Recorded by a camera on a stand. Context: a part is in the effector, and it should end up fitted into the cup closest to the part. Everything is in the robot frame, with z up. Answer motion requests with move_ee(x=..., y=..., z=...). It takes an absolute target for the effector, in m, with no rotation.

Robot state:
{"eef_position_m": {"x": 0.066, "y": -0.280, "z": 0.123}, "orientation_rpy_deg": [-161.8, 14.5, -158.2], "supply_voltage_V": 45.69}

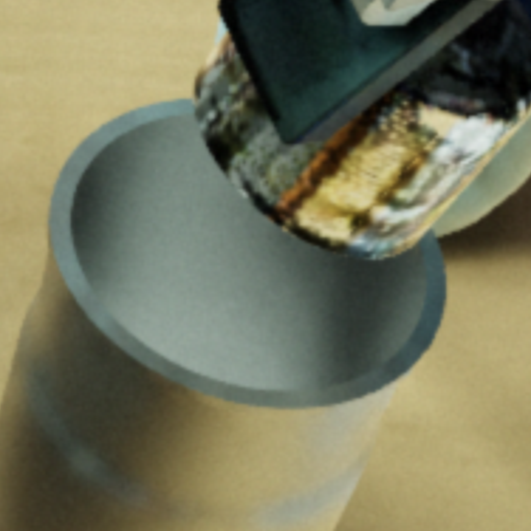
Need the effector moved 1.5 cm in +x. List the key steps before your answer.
Now at {"x": 0.066, "y": -0.280, "z": 0.123}
Move by {"x": 0.015, "y": 0.000, "z": 0.000}
x: 0.066 + 0.015 = 0.081
y: -0.280 + 0.000 = -0.280
z: 0.123 + 0.000 = 0.123
=> move_ee(x=0.081, y=-0.280, z=0.123)
